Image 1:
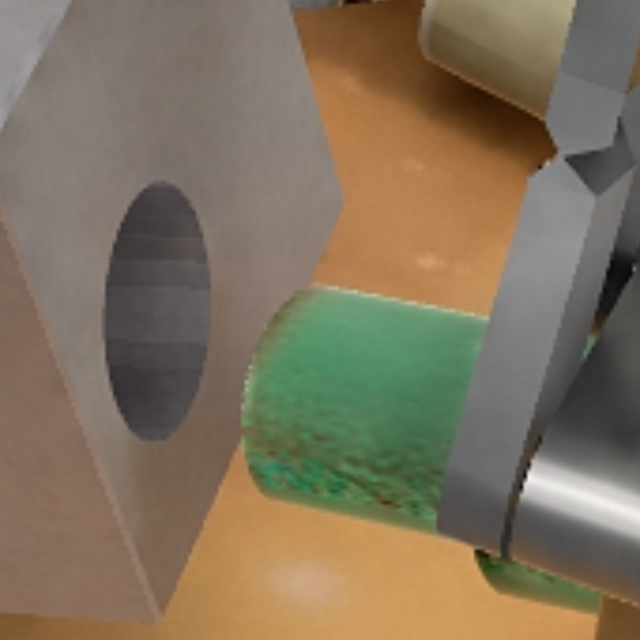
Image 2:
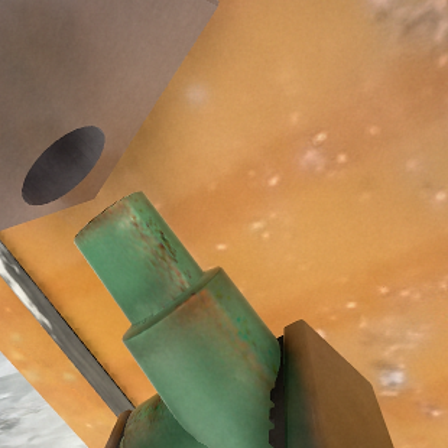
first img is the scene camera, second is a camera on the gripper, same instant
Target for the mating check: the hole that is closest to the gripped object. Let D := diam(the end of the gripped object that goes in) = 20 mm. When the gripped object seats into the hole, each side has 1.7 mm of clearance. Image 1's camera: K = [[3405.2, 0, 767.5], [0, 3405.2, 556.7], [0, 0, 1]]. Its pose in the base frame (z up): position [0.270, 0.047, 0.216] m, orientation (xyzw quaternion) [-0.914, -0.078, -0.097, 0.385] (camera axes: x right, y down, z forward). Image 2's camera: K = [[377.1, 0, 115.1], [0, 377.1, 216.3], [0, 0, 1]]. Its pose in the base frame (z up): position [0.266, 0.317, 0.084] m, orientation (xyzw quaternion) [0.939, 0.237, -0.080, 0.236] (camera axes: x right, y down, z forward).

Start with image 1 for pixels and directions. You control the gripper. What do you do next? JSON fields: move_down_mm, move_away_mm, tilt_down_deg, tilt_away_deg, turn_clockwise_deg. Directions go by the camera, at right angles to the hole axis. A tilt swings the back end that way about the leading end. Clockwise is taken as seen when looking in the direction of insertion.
{"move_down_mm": -6.5, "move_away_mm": -0.5, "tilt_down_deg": -7, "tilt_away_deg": 6, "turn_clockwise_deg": 0}
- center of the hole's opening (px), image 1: (159, 312)
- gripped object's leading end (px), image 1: (294, 392)
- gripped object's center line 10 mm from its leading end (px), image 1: (393, 412)
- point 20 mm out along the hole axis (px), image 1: (367, 323)
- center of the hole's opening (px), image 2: (65, 168)
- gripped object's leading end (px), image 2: (108, 216)
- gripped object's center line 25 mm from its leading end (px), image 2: (173, 304)
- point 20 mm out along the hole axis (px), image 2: (124, 230)
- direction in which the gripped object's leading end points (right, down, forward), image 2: [-0.59, -0.79, 0.16]
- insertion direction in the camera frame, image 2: [-0.66, -0.70, 0.27]
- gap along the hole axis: 13.2 mm
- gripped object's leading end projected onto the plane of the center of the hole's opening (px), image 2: (72, 178)
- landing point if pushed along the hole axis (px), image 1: (158, 385)

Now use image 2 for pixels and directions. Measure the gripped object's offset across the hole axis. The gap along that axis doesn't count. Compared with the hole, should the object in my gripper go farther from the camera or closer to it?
It should go closer to the camera.

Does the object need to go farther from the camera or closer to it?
Closer to the camera, by 6.6 mm.
